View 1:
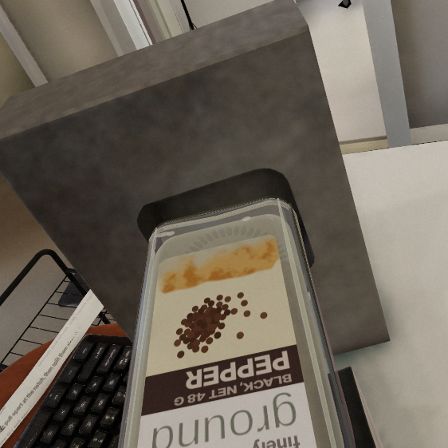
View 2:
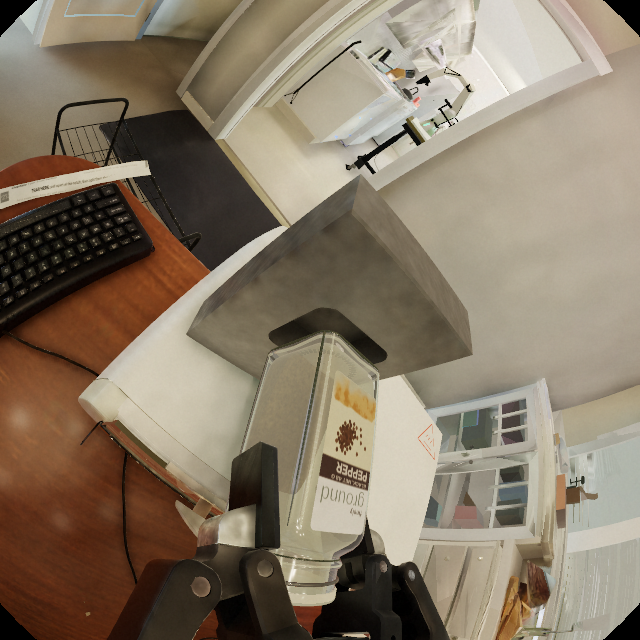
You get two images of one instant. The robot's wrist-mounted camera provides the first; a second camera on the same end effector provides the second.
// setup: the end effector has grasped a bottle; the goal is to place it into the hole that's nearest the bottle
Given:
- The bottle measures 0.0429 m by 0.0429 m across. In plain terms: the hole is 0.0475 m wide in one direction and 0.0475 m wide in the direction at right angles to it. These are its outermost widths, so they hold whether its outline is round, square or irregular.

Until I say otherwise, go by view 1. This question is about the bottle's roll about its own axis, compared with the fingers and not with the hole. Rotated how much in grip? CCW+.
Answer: -7°
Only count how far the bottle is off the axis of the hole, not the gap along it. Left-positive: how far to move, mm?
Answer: 1 mm
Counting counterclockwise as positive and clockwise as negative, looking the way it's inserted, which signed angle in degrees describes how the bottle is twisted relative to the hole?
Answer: -5°
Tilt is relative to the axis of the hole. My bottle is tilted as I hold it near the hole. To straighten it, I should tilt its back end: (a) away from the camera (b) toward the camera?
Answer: a
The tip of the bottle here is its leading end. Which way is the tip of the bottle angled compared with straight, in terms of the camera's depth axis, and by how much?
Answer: Away from the camera, 3°
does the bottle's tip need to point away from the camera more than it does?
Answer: no
